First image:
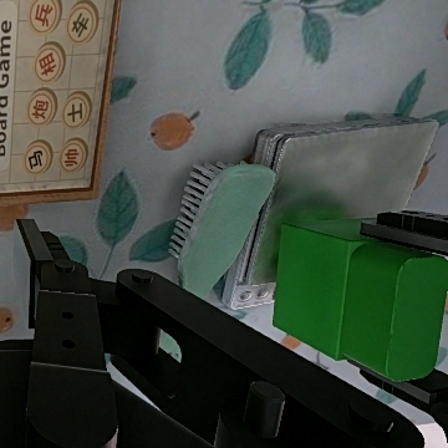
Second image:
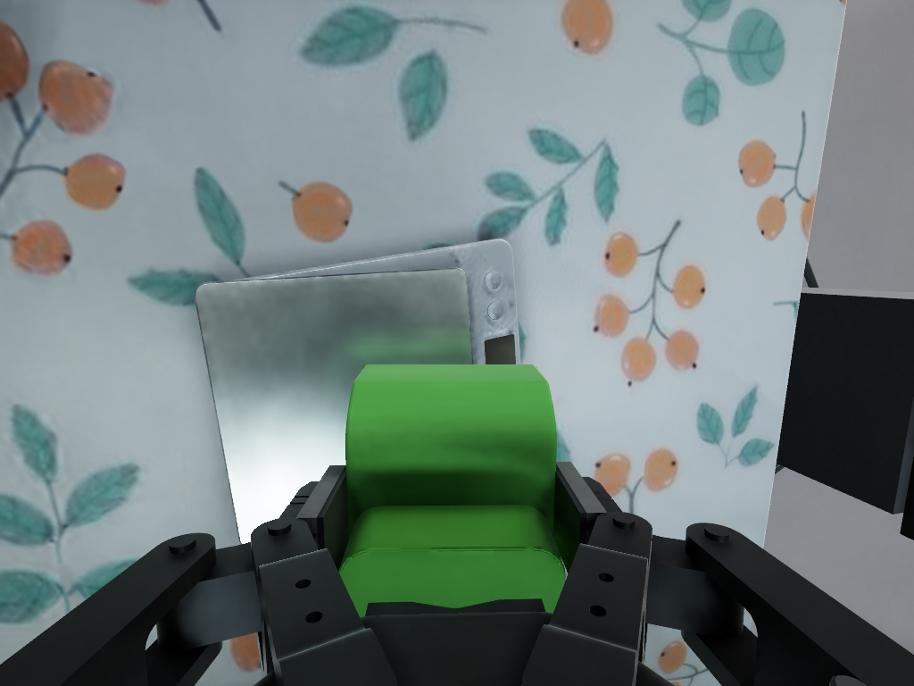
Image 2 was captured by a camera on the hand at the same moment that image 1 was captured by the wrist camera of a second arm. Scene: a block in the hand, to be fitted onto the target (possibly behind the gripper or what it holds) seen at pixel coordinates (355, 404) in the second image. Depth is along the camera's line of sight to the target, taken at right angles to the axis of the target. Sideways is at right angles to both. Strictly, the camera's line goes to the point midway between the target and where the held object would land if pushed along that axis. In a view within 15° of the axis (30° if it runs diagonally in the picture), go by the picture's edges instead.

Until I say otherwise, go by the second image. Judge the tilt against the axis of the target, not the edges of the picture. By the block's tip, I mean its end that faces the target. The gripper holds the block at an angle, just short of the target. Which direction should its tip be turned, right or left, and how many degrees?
Left, 13.3 degrees

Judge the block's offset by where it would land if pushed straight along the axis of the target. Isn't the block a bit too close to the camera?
No

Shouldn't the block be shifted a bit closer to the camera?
Yes

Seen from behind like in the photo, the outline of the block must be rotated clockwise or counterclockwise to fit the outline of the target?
counterclockwise

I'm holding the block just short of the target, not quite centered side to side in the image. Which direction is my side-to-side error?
Rightward.

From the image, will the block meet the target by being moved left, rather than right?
Yes
